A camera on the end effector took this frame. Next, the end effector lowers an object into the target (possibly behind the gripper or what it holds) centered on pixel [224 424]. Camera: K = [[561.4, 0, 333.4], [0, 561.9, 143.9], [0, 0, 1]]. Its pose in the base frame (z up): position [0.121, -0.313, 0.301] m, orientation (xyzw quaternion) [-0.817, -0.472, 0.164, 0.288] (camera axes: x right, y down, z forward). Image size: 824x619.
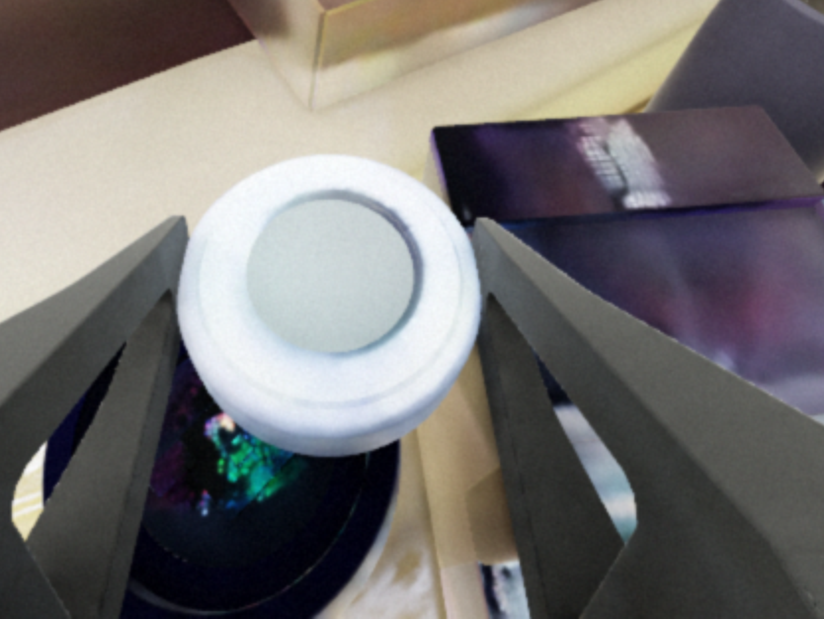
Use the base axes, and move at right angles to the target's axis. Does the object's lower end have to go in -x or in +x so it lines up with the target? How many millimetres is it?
+x, 7.3 mm
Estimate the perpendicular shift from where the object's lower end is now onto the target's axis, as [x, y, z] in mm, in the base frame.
[7.3, -29.8, 0.0]
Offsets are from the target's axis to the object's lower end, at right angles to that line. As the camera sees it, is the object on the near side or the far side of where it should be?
the far side
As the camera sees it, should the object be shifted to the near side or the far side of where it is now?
the near side
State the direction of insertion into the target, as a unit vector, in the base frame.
[0.00, 0.00, -1.00]
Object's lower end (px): (329, 300)
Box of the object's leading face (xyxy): [188, 188, 468, 456]
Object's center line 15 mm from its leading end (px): (329, 267)
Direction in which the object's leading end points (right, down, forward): [-0.01, 0.65, 0.76]
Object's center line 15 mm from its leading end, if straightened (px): (329, 269)
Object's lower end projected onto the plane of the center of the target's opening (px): (329, 325)
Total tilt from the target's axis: 2°
